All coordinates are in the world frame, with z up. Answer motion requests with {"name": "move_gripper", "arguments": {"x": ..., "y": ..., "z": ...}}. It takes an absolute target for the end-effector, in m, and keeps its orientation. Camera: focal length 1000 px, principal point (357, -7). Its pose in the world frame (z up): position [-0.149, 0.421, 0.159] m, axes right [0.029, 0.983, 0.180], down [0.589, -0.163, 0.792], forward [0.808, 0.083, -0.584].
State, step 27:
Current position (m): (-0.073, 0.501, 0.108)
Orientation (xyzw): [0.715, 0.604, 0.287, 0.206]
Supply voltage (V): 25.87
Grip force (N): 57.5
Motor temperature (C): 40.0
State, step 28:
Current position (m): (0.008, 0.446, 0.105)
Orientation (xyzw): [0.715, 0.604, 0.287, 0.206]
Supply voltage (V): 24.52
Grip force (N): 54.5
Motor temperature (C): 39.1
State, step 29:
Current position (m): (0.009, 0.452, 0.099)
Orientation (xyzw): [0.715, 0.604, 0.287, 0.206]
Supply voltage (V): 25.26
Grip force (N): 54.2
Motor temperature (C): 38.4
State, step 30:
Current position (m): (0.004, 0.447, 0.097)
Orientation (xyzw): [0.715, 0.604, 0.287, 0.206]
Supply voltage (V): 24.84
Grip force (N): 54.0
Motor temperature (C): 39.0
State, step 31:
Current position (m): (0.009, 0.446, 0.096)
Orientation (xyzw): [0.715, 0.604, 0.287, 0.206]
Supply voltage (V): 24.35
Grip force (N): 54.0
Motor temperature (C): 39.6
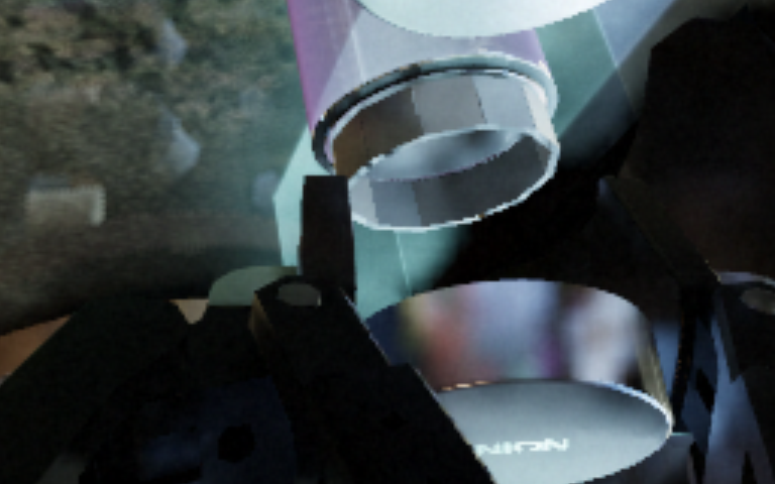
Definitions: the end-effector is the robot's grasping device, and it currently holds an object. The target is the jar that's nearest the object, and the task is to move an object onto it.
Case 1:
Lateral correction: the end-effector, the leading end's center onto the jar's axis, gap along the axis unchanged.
{"name": "move_gripper", "arguments": {"x": 0.019, "y": 0.448, "z": 0.096}}
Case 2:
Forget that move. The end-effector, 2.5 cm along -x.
{"name": "move_gripper", "arguments": {"x": -0.016, "y": 0.446, "z": 0.096}}
